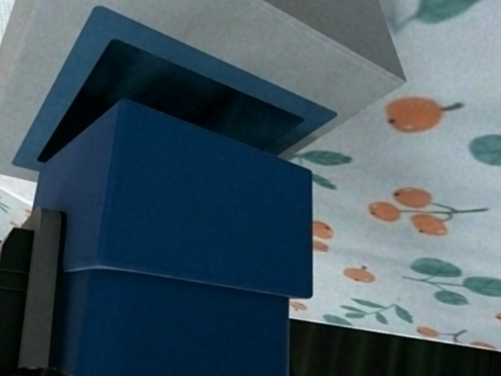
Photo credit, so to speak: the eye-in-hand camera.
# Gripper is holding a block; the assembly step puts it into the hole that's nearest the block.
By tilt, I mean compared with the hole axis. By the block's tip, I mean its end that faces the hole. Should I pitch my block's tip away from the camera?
Yes.
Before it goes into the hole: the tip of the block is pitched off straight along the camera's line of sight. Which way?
Toward the lens
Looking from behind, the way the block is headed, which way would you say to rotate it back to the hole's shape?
Counterclockwise.
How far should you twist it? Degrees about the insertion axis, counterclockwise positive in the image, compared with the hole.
+2
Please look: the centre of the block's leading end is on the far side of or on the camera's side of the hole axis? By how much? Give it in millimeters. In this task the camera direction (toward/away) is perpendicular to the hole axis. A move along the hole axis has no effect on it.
0.7 mm to the far side
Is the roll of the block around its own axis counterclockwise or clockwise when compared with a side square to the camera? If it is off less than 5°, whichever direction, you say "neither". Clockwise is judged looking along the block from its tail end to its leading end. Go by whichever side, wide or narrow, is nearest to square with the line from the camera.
clockwise
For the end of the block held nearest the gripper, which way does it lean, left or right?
left
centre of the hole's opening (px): (162, 141)
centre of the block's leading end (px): (167, 167)
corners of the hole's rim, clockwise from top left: (112, 37), (306, 119), (190, 200), (35, 160)
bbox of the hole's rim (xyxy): [35, 37, 306, 200]
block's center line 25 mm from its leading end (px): (159, 245)
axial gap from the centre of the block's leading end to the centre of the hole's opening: 9.3 mm
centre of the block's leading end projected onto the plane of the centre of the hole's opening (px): (166, 142)
